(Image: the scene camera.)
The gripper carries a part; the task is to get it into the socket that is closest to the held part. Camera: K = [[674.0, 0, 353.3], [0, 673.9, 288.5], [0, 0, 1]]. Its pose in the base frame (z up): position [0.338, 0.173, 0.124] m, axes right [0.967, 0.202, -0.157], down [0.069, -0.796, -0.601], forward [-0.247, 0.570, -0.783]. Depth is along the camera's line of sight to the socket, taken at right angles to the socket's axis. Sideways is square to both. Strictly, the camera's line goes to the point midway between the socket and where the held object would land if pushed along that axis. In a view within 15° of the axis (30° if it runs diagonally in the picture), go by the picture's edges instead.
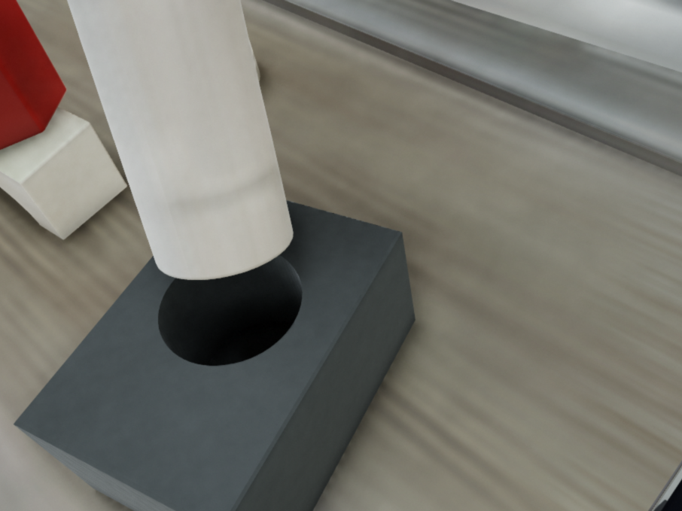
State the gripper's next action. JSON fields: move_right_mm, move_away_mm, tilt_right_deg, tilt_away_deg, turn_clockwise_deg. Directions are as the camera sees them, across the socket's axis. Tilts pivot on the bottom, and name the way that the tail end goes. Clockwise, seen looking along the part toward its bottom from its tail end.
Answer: {"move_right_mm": -4.4, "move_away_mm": -7.4, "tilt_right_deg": -10, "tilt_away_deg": -21, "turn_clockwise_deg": 0}

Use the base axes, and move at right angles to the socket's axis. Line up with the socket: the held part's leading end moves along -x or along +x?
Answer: +x

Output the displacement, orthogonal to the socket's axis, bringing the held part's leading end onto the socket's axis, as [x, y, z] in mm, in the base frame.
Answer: [1.1, -8.5, 0.0]

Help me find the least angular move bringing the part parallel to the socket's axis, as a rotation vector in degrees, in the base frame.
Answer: [23, 5, 0]

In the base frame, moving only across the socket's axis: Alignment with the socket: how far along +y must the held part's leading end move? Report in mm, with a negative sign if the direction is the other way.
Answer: -9
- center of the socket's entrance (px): [229, 302]
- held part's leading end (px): [225, 248]
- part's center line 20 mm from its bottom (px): [201, 158]
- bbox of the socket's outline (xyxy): [158, 247, 302, 365]
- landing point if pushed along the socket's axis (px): [236, 271]
